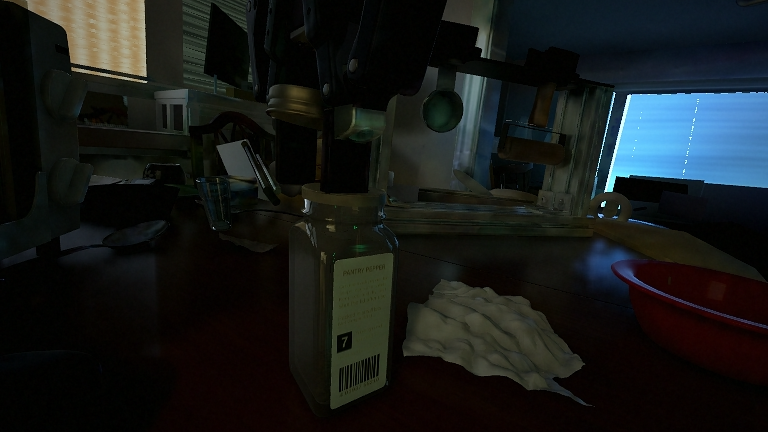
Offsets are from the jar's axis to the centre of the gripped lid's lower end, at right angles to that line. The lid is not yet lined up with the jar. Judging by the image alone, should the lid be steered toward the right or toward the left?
Toward the right
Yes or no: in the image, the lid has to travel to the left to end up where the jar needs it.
No
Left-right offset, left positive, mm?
16.0 mm
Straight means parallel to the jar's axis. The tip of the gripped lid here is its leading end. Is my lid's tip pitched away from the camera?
No.
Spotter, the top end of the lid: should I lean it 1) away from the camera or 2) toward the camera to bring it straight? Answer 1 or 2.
2
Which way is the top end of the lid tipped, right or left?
It's tipped right.
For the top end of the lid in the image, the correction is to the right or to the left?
left
